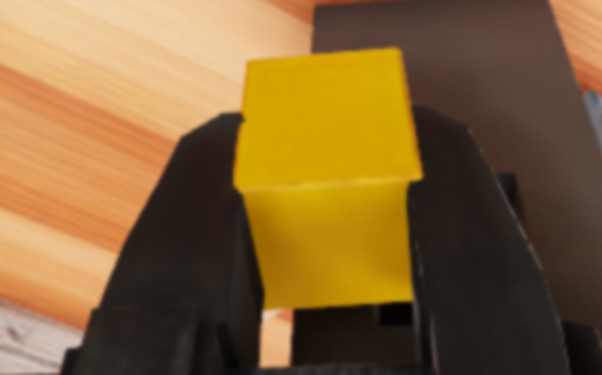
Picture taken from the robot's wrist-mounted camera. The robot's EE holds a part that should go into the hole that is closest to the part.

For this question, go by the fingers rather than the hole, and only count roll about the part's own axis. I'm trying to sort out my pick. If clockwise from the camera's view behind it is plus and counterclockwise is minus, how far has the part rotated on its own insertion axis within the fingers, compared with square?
-2°
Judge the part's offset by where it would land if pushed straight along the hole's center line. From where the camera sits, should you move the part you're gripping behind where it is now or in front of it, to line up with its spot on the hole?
In front
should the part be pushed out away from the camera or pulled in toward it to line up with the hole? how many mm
pulled in toward the camera, 1.1 mm
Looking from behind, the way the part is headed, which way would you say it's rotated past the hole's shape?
Counterclockwise.
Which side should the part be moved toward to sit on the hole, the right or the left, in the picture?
right
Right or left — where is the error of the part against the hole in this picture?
Left
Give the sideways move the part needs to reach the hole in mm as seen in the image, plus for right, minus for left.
+19.4 mm
